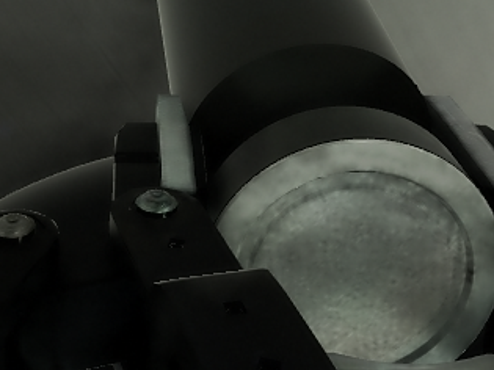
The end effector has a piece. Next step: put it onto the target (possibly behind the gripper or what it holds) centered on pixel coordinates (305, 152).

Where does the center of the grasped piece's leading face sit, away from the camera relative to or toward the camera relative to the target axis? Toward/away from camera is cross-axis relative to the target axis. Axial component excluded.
Away

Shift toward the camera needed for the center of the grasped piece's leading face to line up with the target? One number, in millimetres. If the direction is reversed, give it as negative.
2.1

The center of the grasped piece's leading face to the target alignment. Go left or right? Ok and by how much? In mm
Left, 0.2 mm

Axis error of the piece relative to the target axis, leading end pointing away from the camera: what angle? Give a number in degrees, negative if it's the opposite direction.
13
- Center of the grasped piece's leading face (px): (333, 235)
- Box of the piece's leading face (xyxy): [195, 106, 473, 351]
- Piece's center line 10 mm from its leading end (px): (346, 269)
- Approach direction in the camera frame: [-0.04, -0.56, 0.83]
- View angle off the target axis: 37 degrees
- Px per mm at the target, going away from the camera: 4.9
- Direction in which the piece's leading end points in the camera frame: [0.01, -0.37, 0.93]
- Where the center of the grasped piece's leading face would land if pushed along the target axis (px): (309, 161)
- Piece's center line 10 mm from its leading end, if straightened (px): (348, 282)
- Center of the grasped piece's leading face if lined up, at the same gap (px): (328, 225)
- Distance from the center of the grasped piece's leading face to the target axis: 2.1 mm
